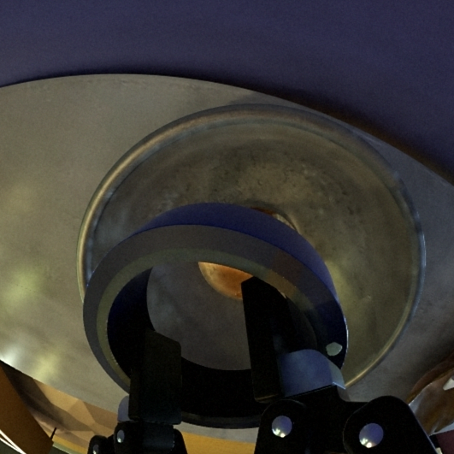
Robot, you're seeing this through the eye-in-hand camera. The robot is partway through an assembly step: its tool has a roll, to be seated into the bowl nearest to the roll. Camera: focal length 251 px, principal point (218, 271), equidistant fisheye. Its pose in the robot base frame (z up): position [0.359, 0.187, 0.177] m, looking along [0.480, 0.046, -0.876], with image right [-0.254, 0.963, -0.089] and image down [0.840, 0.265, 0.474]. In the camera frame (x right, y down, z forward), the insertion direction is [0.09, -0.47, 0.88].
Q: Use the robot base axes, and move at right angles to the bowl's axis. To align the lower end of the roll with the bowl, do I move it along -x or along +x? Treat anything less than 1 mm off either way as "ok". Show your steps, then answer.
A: Move right ≈ 15.8 mm, along [-0.27, 0.96, 0.00]
Move farther from the camera ≈ 14.6 mm, along [0.96, 0.27, 0.00]
x: 15.8 × -0.27 + 14.6 × 0.96 = 9.8 mm
Answer: +x
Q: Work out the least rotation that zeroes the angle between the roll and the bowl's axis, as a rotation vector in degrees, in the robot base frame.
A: [-4, 1, 0]
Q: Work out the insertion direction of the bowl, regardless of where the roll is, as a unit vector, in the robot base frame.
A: [0.00, 0.00, -1.00]
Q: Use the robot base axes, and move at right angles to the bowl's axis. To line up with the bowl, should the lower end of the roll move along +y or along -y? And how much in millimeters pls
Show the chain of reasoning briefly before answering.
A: Move right ≈ 15.8 mm, along [-0.27, 0.96, 0.00]
Move farther from the camera ≈ 14.6 mm, along [0.96, 0.27, 0.00]
y: 15.8 × 0.96 + 14.6 × 0.27 = 19.1 mm
Answer: +y, 19.1 mm
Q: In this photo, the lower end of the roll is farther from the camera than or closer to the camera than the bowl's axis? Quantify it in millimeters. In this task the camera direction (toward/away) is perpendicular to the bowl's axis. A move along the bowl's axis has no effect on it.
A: closer, 14.6 mm
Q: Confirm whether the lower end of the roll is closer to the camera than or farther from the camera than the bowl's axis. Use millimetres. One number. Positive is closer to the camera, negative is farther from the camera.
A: 14.6
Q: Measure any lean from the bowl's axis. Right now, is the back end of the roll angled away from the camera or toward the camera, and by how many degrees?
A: Toward the camera, 2 degrees
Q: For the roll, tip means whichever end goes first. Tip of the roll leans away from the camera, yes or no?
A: Yes
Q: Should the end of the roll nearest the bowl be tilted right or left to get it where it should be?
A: left
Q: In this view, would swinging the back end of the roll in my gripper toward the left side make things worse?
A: Yes
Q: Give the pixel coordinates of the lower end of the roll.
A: (219, 321)
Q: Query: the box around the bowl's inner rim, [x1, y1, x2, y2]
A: [85, 119, 418, 411]
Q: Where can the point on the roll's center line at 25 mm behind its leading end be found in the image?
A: (208, 366)
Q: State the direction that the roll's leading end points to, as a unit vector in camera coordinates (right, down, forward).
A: [0.15, -0.44, 0.88]
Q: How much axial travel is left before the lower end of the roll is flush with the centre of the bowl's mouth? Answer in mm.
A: 20.7 mm
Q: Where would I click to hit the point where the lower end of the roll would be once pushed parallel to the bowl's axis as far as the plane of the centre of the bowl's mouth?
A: (223, 294)
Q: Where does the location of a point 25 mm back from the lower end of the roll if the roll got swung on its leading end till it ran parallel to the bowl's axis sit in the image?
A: (213, 368)
